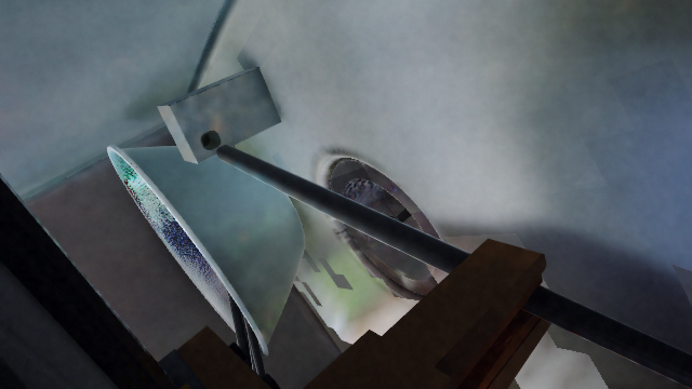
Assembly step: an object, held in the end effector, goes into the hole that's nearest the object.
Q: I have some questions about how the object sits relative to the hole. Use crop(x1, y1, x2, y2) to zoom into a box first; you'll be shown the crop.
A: crop(160, 80, 270, 190)
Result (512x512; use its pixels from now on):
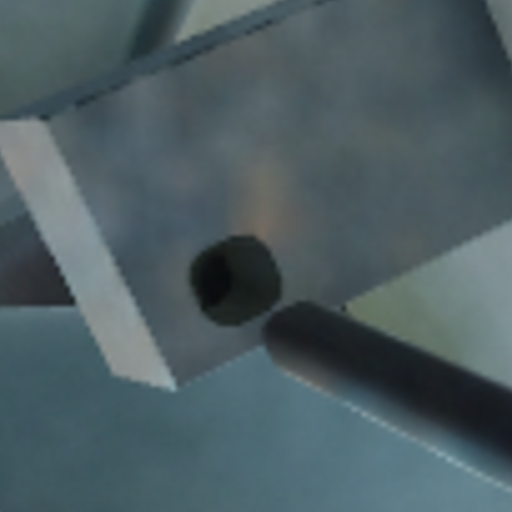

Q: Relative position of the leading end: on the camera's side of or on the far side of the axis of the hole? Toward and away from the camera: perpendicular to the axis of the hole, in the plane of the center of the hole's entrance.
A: camera's side

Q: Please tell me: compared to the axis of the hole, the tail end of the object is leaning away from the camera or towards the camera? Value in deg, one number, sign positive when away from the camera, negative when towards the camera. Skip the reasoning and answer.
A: 1

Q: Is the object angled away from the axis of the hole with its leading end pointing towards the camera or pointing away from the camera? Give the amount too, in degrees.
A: towards, 1 deg

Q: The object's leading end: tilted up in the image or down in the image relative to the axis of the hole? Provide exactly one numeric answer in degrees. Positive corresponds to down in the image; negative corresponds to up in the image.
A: -6

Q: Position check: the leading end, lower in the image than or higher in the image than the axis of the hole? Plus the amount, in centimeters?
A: lower, 0.5 cm

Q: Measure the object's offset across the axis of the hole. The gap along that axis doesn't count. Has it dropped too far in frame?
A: Yes

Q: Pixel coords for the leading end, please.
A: [295, 334]

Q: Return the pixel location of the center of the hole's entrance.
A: [236, 280]

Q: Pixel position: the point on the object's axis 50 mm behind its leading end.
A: [479, 420]

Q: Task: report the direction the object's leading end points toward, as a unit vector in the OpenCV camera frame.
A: [-0.56, -0.24, 0.79]

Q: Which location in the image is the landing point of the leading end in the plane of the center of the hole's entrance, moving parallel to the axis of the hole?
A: [216, 321]

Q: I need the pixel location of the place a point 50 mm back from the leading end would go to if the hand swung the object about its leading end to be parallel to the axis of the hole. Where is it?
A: [479, 364]

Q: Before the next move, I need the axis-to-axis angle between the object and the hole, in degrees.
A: 6 deg
